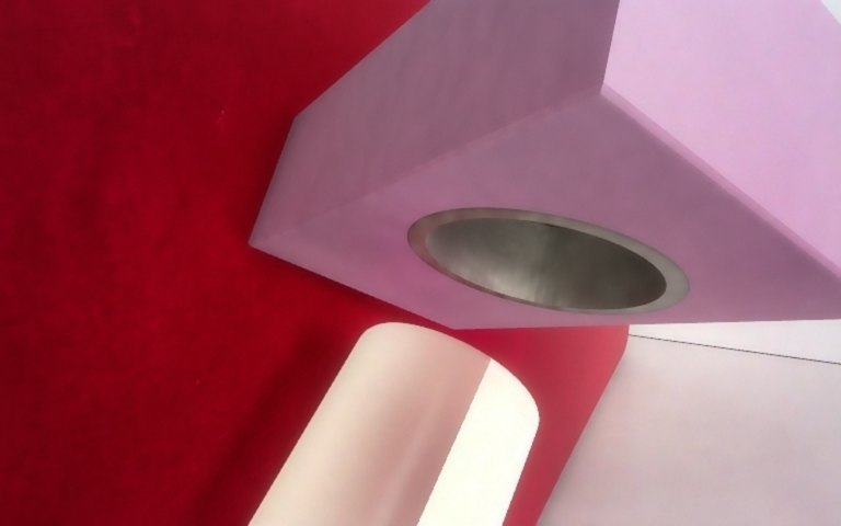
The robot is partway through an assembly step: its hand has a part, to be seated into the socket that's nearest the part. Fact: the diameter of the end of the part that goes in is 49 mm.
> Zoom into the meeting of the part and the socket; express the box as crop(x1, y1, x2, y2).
crop(260, 36, 750, 526)
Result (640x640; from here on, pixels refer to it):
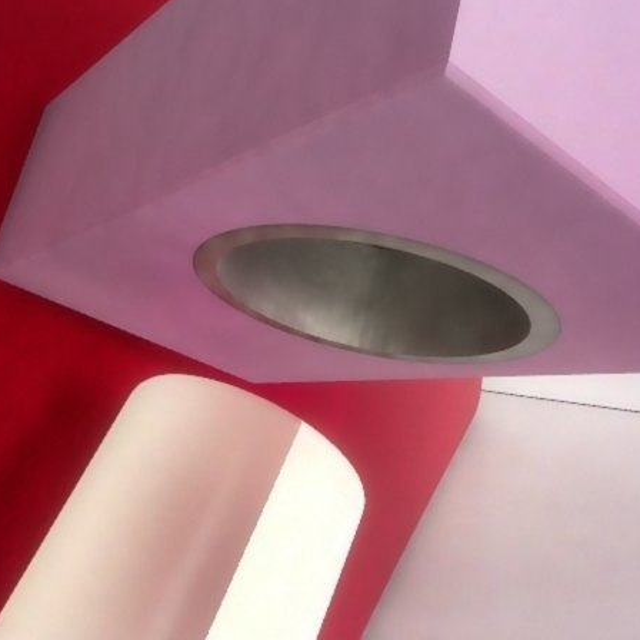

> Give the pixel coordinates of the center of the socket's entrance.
[365, 305]

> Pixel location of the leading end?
[245, 449]

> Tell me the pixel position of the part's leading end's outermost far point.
[235, 491]

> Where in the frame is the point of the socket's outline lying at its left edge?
[215, 271]

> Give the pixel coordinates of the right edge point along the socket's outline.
[524, 342]

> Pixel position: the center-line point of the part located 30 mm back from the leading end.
[174, 597]

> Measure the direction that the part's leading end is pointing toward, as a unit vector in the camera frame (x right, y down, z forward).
[0.43, -0.74, 0.51]

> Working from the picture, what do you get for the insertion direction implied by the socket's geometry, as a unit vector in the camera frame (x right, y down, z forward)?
[0.26, -0.92, 0.29]

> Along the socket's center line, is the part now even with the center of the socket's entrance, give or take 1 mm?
no

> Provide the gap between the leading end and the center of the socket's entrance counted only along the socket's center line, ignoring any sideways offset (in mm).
24.6 mm

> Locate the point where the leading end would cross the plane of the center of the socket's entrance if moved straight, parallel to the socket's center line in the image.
[275, 328]

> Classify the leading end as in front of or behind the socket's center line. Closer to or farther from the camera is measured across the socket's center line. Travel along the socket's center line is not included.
behind

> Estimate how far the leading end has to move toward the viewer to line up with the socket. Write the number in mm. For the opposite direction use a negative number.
+26.0

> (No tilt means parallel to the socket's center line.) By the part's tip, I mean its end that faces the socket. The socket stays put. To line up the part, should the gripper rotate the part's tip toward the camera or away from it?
Rotate the tip 16° toward the camera.

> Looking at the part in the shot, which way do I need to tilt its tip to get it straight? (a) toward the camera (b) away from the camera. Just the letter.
a

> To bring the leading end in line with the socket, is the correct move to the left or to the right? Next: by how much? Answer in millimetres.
right, 14.8 mm

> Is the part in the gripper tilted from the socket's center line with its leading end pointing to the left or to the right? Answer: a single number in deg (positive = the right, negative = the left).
+10

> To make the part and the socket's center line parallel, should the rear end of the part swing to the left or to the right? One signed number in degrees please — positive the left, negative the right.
-10
